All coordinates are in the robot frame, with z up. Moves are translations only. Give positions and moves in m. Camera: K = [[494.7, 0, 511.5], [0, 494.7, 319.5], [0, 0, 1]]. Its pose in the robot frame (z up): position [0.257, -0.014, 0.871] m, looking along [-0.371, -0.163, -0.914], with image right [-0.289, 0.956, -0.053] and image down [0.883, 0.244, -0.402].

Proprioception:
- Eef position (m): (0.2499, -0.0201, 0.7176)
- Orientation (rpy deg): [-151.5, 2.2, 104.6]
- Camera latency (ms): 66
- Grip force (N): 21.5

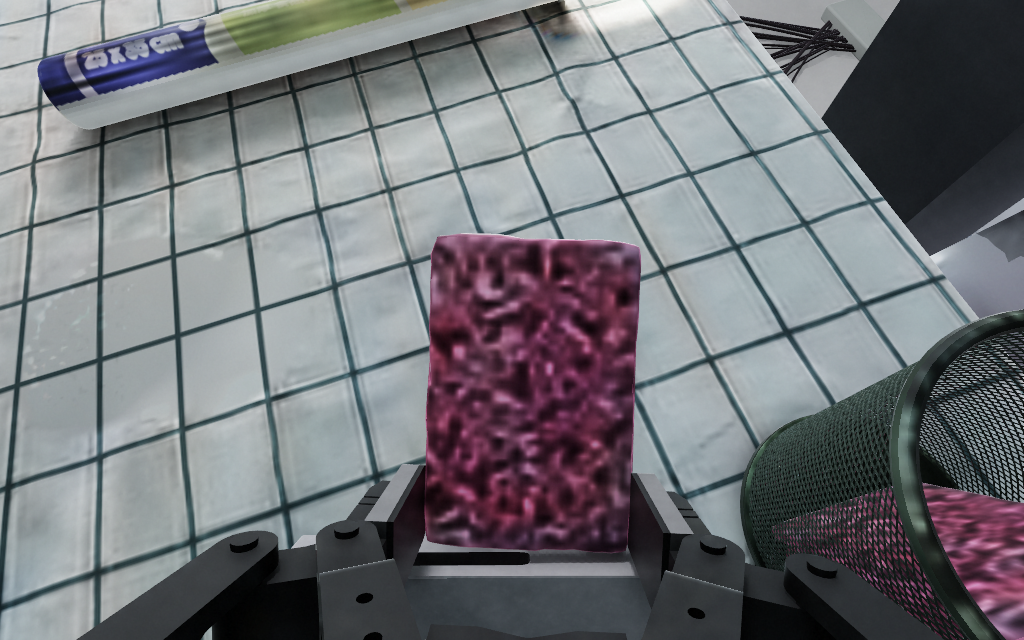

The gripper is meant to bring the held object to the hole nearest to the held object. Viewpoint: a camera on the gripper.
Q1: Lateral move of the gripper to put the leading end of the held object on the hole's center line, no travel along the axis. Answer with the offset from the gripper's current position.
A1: (0.0088, -0.0286, 0.0001)

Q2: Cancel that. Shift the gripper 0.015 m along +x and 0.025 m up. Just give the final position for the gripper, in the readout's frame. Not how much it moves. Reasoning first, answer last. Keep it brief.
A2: Now at (0.2499, -0.0201, 0.7176)
Move by (0.0150, 0.0000, 0.0250)
x: 0.2499 + 0.0150 = 0.2649
y: -0.0201 + 0.0000 = -0.0201
z: 0.7176 + 0.0250 = 0.7426
Final answer: (0.2649, -0.0201, 0.7426)
